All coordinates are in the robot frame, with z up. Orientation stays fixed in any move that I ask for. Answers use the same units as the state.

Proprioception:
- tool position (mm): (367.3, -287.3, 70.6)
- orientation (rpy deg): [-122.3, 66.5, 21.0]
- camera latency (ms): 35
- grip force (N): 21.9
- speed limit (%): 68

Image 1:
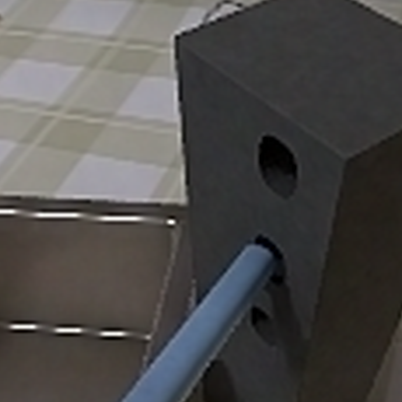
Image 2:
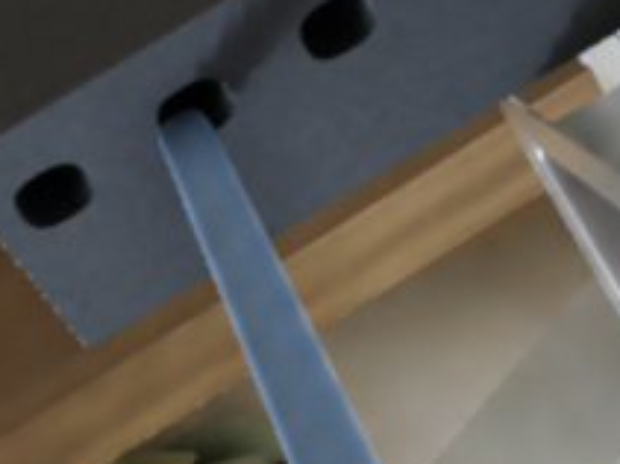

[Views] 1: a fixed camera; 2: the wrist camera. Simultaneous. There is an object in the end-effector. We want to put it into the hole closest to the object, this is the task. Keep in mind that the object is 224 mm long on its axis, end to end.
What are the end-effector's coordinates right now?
(367.3, -287.3, 70.6)
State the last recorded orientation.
[-122.3, 66.5, 21.0]
